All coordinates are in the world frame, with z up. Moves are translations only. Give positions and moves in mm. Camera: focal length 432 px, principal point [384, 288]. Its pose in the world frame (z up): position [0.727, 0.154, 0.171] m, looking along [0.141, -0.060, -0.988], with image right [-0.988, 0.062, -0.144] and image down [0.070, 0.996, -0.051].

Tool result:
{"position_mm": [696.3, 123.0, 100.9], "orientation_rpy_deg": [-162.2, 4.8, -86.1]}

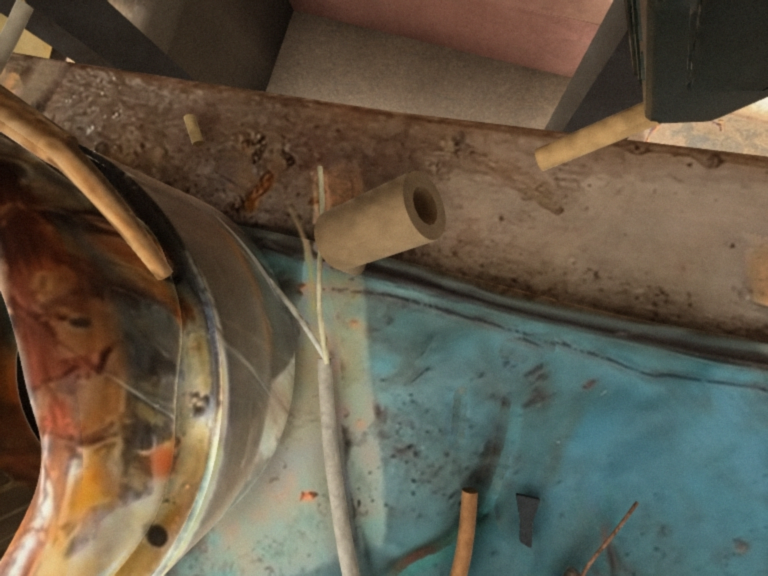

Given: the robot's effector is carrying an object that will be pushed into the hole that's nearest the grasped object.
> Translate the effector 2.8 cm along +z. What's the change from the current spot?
[0.0, 0.0, 28.0]
